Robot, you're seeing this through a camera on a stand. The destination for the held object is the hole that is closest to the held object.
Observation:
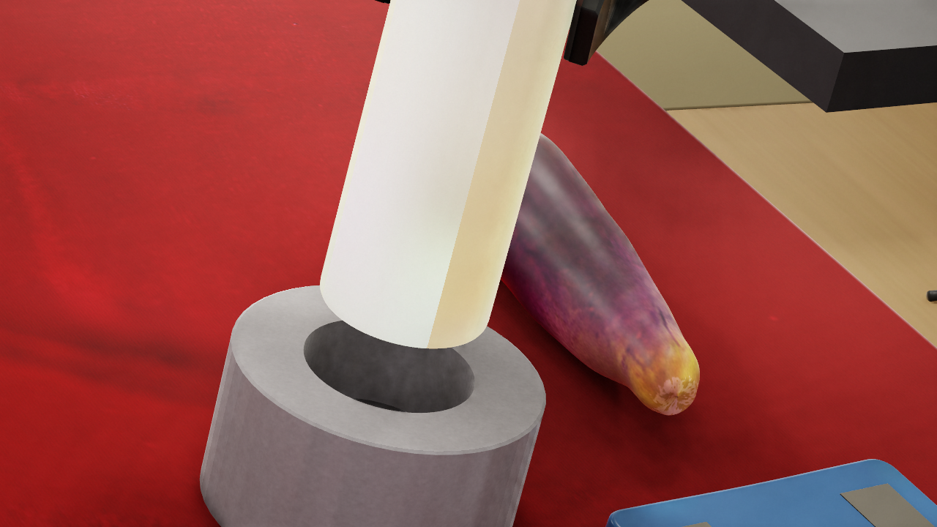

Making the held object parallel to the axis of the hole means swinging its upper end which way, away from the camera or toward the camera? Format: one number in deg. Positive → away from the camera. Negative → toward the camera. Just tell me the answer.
-0.6
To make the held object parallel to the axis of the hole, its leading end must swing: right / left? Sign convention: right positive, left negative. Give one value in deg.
0.6
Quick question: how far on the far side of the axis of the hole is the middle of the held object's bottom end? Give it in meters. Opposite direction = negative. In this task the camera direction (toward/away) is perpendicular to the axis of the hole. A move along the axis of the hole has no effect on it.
0.0031
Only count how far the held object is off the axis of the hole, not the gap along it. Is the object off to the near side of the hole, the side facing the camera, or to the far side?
far
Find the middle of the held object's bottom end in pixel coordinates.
(403, 305)
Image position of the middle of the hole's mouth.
(389, 365)
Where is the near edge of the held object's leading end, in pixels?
(393, 345)
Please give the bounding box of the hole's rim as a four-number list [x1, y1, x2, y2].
[303, 319, 475, 412]
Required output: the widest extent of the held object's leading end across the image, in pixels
172 px
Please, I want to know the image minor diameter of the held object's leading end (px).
79 px
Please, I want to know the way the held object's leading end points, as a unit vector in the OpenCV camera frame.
[-0.23, 0.87, 0.44]
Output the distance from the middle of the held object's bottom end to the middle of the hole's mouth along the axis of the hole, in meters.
0.0177 m
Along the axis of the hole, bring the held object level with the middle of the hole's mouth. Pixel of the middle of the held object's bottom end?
(389, 359)
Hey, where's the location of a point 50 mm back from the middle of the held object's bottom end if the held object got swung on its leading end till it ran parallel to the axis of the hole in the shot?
(442, 149)
